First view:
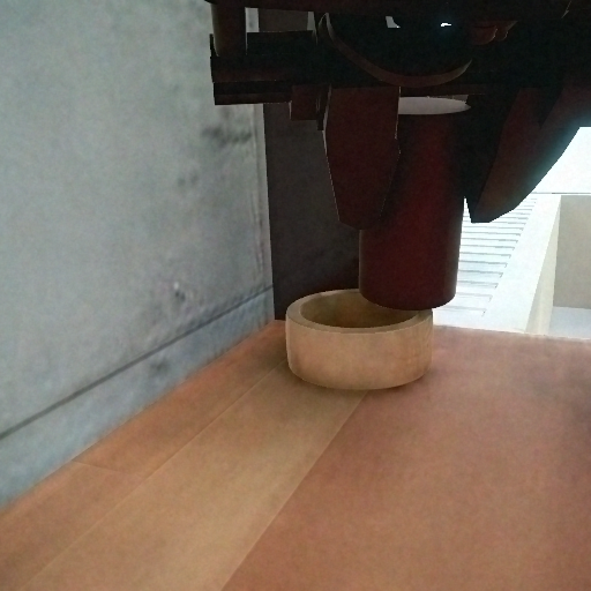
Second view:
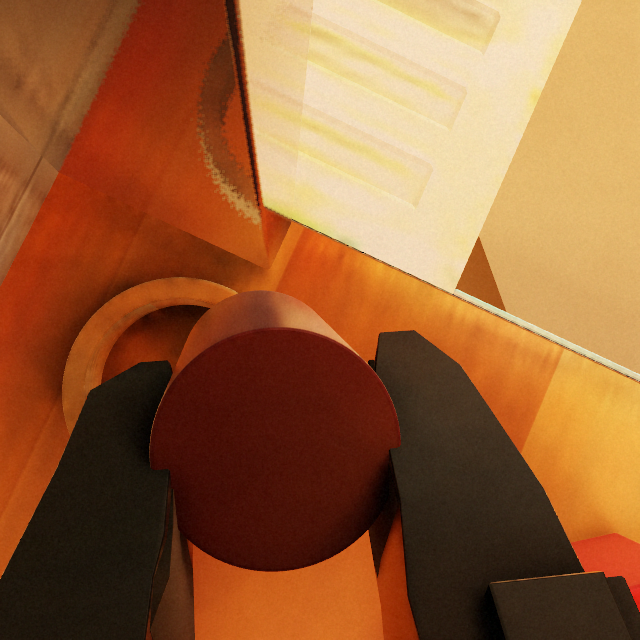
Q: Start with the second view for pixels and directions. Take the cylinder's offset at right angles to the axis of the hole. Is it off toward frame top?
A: Yes
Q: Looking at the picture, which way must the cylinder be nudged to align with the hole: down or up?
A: Down
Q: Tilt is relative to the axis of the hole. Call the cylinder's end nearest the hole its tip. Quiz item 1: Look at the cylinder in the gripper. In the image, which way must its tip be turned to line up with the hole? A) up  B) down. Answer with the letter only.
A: B
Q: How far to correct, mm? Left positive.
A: 14.2 mm
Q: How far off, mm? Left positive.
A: -14.2 mm
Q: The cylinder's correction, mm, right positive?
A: -14.2 mm
